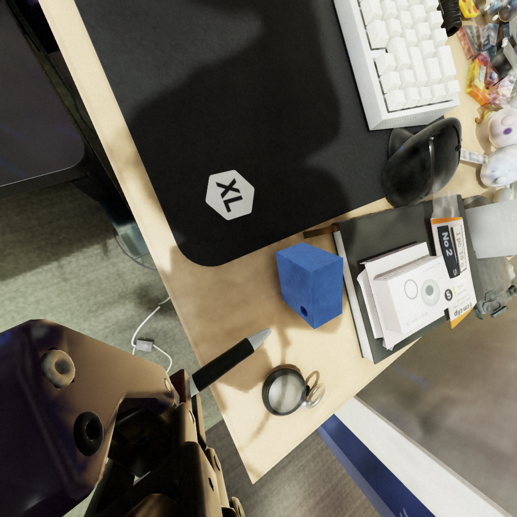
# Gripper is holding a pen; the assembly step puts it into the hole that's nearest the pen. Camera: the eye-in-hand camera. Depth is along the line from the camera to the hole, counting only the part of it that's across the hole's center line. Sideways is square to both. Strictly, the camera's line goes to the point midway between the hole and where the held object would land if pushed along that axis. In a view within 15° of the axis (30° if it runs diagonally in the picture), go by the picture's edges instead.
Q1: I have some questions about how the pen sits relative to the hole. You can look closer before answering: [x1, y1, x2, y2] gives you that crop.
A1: [220, 260, 340, 380]
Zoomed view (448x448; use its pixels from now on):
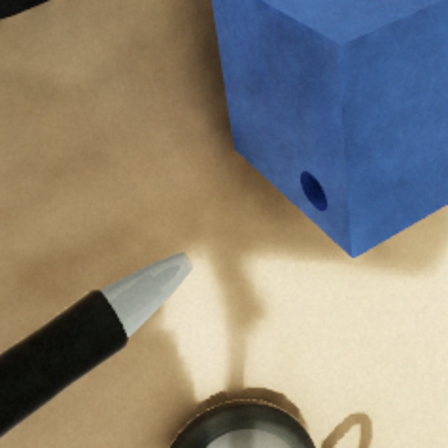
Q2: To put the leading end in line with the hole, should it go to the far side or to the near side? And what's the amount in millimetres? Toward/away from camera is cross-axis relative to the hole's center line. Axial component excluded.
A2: far side, 2 mm
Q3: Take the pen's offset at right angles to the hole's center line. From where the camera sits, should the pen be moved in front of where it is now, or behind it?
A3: behind
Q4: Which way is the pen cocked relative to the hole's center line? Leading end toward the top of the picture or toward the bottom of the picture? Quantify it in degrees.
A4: up, 7.4°
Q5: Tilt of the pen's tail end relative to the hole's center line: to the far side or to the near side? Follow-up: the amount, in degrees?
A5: near side, 1.2°
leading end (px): (187, 260)
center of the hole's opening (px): (313, 191)
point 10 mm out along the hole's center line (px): (273, 212)
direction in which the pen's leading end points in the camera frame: [0.82, -0.43, 0.39]
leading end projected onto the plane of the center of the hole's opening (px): (317, 192)
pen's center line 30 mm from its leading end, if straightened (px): (39, 338)
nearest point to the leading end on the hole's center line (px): (184, 258)
